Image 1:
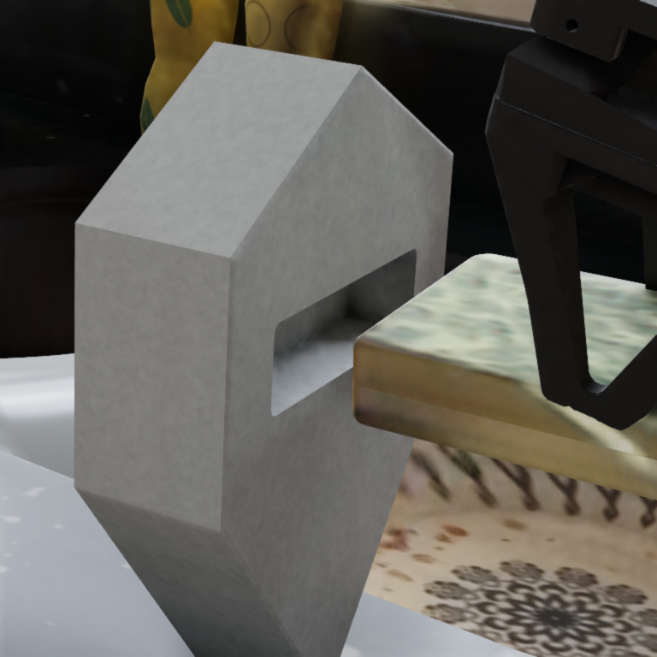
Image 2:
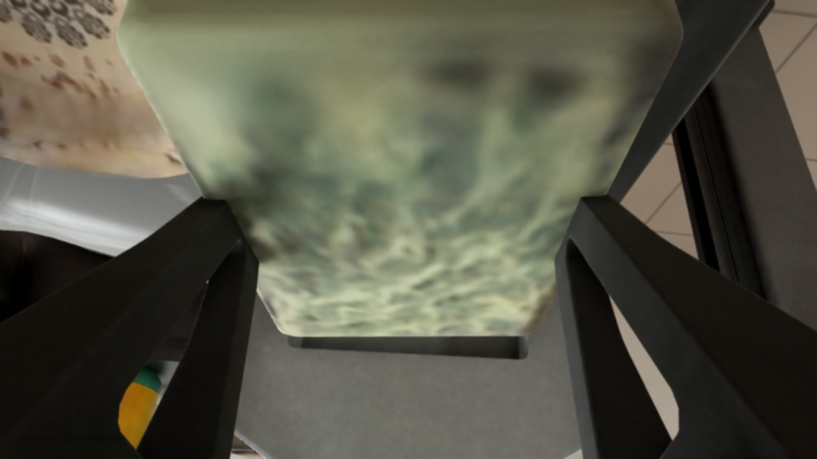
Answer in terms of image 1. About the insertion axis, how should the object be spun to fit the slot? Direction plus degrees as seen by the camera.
CW 3°

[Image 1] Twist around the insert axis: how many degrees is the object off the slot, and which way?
3°, counterclockwise

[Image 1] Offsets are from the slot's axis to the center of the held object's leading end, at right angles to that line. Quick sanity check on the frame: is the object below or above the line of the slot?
Above

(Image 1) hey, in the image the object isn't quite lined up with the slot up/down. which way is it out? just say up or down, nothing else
up

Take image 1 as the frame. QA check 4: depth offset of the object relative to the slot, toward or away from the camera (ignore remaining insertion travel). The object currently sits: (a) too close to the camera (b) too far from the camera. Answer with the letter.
a

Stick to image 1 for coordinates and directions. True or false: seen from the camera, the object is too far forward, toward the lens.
True

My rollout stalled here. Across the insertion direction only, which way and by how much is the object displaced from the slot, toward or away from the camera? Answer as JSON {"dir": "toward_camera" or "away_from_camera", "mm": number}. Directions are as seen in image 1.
{"dir": "toward_camera", "mm": 2}
